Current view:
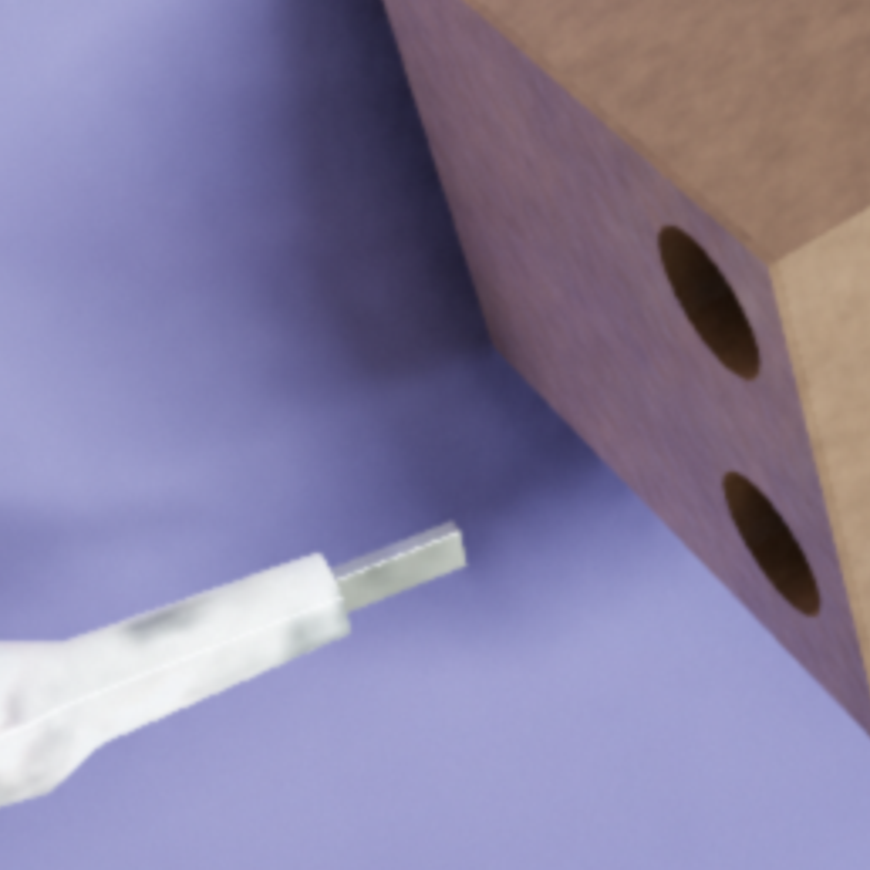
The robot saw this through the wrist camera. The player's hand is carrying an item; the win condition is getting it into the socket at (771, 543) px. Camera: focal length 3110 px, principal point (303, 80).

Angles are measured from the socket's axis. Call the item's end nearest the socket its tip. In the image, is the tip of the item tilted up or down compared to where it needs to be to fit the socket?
down
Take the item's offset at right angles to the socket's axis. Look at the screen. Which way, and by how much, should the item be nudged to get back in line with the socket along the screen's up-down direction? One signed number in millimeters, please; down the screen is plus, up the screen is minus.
+10 mm
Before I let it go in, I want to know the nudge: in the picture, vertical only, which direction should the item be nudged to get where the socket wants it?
Down
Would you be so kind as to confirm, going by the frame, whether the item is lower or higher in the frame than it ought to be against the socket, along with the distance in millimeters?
Higher, 10 mm
